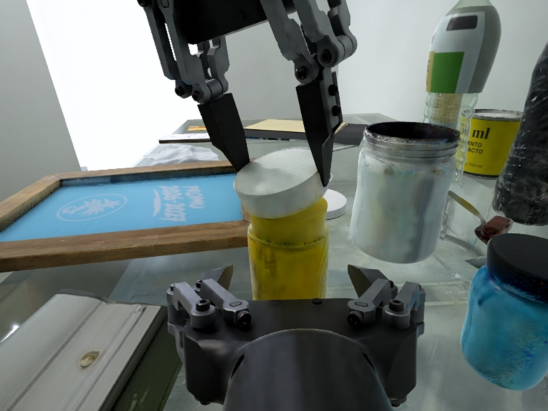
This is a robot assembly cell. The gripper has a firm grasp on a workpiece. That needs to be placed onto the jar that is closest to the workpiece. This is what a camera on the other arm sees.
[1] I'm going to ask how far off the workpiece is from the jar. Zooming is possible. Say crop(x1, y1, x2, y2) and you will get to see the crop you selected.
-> crop(210, 120, 350, 260)
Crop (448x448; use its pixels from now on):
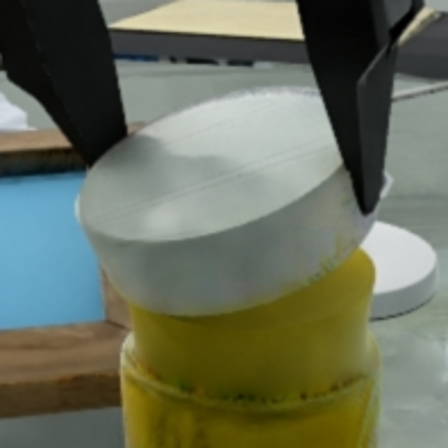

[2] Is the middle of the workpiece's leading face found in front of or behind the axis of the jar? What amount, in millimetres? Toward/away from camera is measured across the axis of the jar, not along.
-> In front, 4.0 mm

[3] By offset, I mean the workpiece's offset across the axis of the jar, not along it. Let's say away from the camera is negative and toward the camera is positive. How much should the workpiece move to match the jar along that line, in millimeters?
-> -4.0 mm

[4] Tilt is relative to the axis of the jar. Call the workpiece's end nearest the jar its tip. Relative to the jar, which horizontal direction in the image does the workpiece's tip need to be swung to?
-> Left

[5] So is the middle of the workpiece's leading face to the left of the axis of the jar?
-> Yes

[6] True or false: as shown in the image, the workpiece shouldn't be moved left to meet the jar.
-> True

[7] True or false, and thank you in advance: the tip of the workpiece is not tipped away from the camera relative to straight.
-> False

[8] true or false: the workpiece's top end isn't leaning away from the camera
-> true

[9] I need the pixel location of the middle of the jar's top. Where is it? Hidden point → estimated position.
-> [248, 267]

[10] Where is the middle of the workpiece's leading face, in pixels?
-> [239, 226]

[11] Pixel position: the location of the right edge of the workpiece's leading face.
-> [378, 193]

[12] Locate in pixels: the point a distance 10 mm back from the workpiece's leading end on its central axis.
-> [225, 184]

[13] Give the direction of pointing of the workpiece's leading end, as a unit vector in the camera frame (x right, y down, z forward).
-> [0.29, 0.79, 0.54]

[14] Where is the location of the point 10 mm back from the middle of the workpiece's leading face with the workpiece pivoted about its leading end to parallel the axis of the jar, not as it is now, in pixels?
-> [238, 179]

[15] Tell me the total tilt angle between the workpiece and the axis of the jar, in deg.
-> 17°
